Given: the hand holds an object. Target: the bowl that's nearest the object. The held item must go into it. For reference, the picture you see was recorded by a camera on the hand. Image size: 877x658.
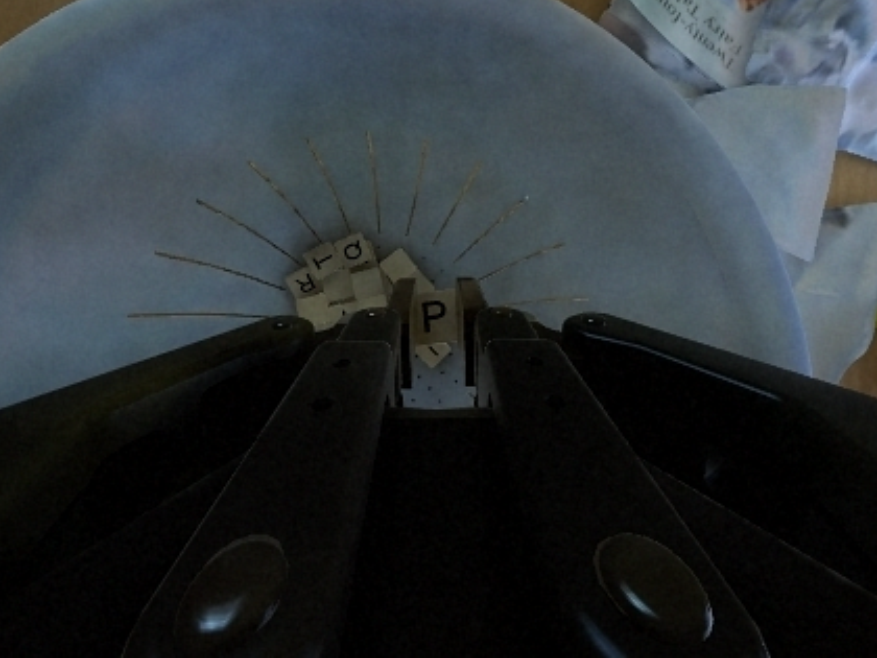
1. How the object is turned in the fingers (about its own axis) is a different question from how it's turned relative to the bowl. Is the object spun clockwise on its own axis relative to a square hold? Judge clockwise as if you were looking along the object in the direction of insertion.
No

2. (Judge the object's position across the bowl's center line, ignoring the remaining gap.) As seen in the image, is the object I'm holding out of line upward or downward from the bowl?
upward

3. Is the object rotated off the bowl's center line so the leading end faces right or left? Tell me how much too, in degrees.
Hard to tell from this view: somewhere between 26.0° left and 20.0° right. I'd look again from closer, or from another side.

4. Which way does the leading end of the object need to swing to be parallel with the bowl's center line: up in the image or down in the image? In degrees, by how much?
Unclear from this view: probably between 25.0° up and 20.0° down. I'd look again from closer, or from another side.
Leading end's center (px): (435, 318)
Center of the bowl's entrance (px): (372, 355)
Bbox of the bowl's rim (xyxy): [120, 130, 593, 608]
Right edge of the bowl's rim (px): (597, 351)
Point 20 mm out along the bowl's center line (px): (367, 365)
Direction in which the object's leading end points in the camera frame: [0.02, 0.34, 0.94]
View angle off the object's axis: 9.8°

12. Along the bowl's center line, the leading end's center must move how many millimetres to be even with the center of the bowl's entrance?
Unclear when looking along the axis: probably 18 to 35 mm. A side view would settle it.
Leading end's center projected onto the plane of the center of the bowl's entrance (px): (429, 313)
